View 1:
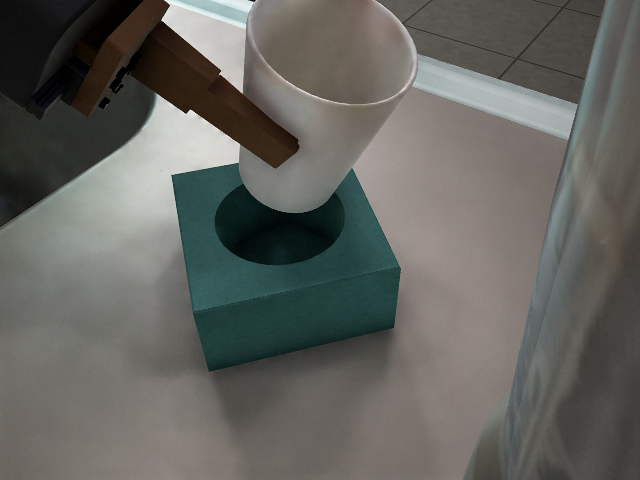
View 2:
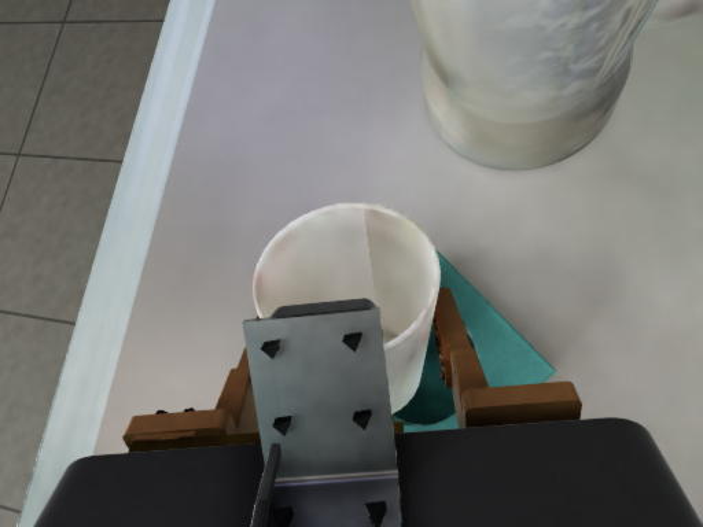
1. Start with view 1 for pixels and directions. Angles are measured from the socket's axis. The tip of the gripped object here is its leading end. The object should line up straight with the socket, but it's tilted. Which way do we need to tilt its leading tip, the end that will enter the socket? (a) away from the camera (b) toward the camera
b
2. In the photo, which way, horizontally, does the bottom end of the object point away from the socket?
Left
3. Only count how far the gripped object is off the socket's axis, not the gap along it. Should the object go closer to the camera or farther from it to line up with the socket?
Closer
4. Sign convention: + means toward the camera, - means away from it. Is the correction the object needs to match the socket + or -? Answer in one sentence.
The correction is +.
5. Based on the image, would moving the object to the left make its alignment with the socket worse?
No
